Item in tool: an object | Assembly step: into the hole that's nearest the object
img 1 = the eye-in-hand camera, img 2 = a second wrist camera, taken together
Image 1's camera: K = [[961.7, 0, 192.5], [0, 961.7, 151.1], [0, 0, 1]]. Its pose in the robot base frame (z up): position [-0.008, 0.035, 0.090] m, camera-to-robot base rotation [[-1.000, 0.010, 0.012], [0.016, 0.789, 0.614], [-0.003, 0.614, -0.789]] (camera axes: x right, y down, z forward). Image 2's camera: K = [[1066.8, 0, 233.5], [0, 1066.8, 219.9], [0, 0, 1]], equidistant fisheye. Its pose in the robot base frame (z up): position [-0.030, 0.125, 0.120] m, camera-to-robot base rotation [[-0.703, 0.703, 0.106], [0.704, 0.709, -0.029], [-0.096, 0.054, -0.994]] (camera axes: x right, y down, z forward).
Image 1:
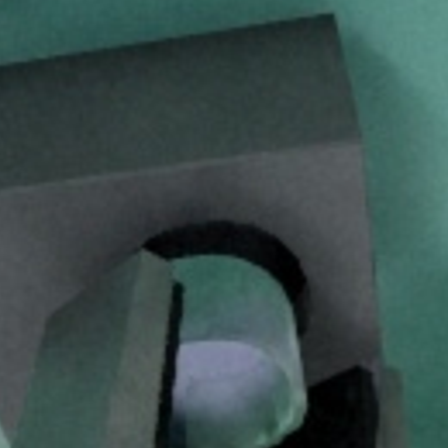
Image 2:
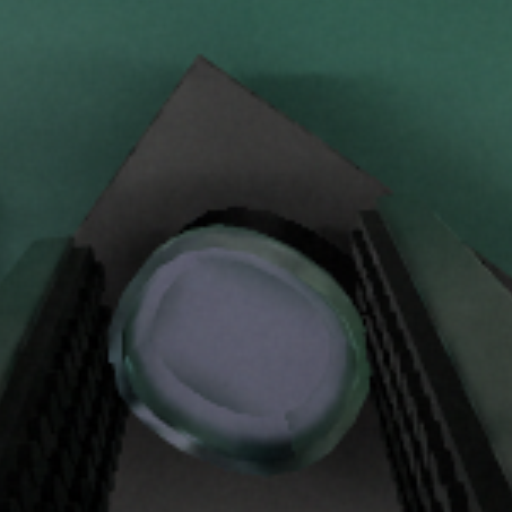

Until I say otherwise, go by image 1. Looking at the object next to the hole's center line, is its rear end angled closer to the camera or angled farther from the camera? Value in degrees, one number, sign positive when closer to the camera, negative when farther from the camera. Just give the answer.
-4

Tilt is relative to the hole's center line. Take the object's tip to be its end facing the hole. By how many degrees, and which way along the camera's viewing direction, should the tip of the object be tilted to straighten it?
4° away from the camera

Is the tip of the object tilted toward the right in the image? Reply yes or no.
no

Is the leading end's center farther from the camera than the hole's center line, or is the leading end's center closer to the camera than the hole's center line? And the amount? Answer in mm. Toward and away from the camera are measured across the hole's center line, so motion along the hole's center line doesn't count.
closer, 0.8 mm
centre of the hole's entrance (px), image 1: (218, 300)
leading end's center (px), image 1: (207, 319)
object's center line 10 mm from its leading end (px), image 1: (210, 382)
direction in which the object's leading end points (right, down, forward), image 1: [-0.04, -0.66, 0.75]
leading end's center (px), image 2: (242, 335)
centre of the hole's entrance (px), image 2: (259, 325)
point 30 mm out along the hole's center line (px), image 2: (234, 376)
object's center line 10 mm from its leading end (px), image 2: (240, 352)
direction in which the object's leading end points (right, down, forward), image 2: [0.02, -0.07, 1.00]
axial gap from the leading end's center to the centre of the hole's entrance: 4.1 mm
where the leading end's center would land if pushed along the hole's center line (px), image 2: (245, 329)
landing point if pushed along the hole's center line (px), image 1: (206, 296)

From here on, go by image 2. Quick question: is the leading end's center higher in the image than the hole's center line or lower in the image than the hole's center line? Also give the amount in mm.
lower, 0.6 mm

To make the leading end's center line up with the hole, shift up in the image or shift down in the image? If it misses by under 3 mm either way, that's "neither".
neither
